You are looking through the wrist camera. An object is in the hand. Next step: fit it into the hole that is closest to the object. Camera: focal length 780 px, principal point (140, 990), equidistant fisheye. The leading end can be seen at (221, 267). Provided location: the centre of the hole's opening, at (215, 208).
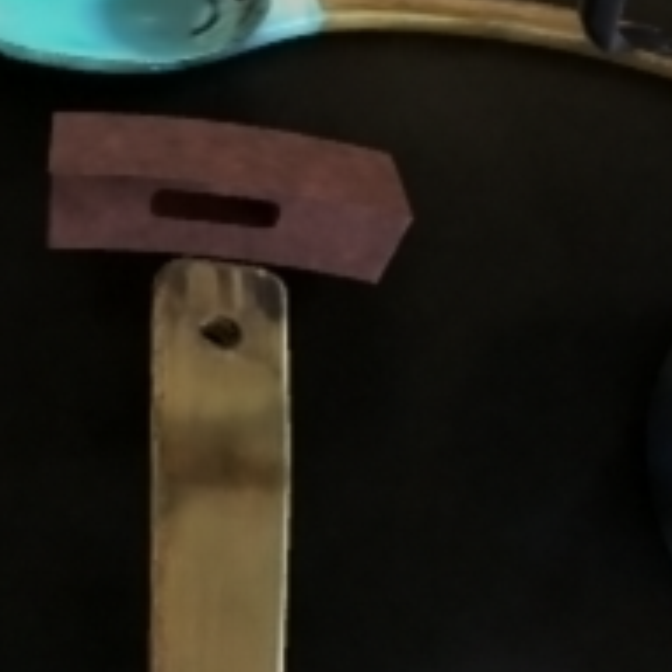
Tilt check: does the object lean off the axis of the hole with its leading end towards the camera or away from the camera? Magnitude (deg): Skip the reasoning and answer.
towards, 15°
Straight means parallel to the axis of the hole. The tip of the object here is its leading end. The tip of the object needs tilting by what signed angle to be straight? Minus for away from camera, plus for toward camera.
-15°
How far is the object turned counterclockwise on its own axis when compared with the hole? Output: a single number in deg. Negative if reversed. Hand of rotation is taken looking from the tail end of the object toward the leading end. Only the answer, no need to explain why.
-3
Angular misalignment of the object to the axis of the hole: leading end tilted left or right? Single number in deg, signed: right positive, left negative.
4
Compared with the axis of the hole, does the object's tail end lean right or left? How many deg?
left, 4°
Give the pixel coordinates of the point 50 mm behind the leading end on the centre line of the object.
(218, 490)
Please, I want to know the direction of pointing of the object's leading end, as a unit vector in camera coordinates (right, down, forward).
[0.02, -0.94, -0.34]
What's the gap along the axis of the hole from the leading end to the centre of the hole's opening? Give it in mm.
20.5 mm
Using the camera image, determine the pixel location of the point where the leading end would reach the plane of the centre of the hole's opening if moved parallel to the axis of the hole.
(214, 209)
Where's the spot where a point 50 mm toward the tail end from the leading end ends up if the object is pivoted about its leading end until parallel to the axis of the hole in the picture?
(238, 460)
